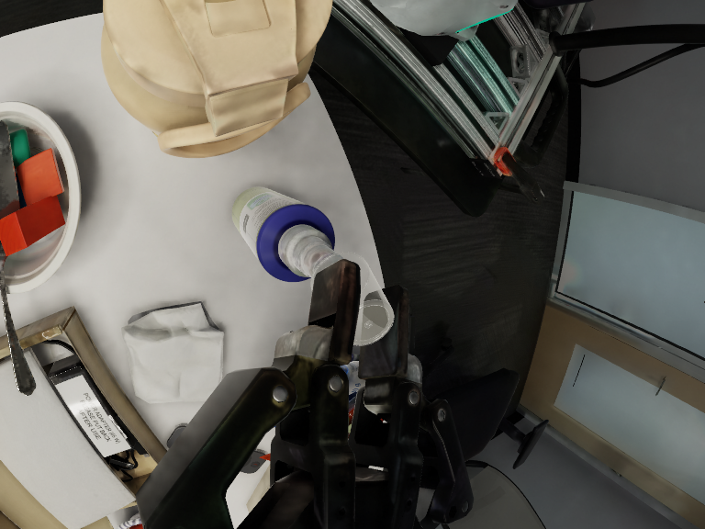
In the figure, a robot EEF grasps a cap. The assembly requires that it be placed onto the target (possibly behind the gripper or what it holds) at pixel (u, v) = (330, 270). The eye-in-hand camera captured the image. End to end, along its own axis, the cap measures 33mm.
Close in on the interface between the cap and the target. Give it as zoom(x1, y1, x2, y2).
zoom(280, 210, 400, 330)
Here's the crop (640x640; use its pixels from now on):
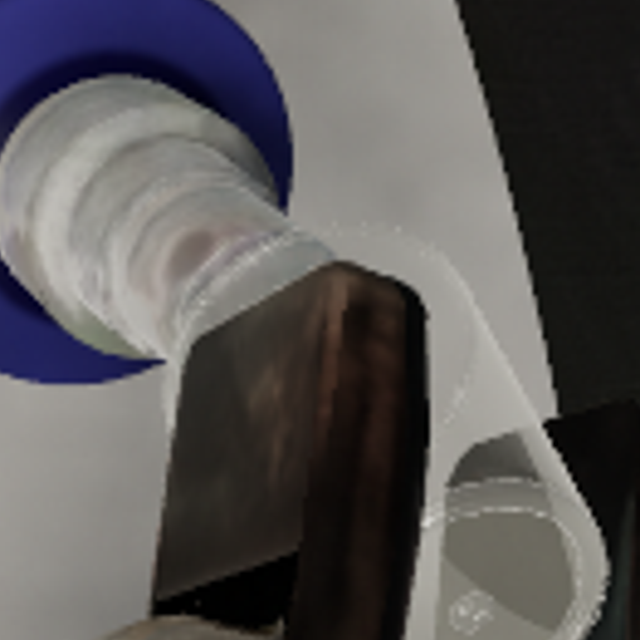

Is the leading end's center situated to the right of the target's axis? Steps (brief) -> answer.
Leading end at (323, 368), target at (269, 323)
Gap along the axis ≈ 15.3 mm
Pushed straight on, it lands at (252, 312)
Its miss has a component of 17.2 px to the left
Scale that way ≈ 10.33 px/mm
Offset = 17.2 / 10.33 = 1.7 mm
Final answer: no

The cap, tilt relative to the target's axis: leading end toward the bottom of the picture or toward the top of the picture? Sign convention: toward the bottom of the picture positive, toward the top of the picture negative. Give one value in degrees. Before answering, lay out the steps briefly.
Leading end at (323, 368)
30 mm back along its center line: (458, 588)
If it were straight, that would be at (505, 512)
The difference has a component of 70.1 px toward the bottom of the picture
At about 12.85 px/mm, that's 70.1 / 12.85 = 5.5 mm
Its tail end leans asin(5.5 / 30) = 11° that way, so its leading end points toward the top of the picture
Final answer: -11

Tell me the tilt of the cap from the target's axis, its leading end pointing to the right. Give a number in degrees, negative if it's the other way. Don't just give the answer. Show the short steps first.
Leading end at (323, 368)
30 mm back along its center line: (458, 588)
If it were straight, that would be at (505, 512)
The difference has a component of 41.9 px to the left
At about 12.89 px/mm, that's 41.9 / 12.89 = 3.3 mm
Its tail end leans asin(3.3 / 30) = 6° that way, so its leading end points to the right
Final answer: 6
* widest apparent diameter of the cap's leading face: 331 px
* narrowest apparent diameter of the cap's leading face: 266 px
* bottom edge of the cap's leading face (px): (316, 504)
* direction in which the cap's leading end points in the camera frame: [-0.34, -0.47, 0.81]
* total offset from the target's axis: 2.2 mm
